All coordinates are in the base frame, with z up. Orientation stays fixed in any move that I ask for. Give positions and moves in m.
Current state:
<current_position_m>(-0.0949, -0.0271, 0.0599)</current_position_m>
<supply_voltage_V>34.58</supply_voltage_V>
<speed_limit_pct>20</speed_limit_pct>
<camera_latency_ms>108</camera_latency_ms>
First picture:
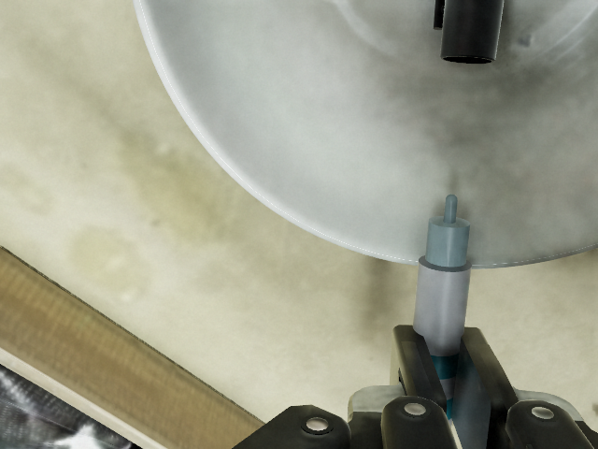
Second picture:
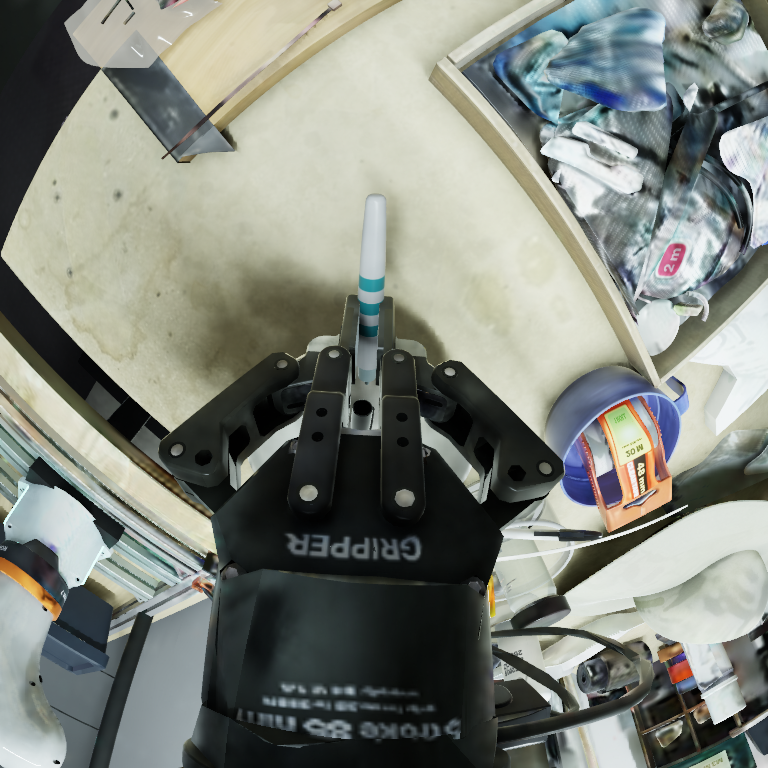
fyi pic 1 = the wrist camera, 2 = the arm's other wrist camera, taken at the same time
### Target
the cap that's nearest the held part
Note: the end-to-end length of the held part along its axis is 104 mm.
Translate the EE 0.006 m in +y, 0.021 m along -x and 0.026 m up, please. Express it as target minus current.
(-0.0210, 0.0060, 0.0260)
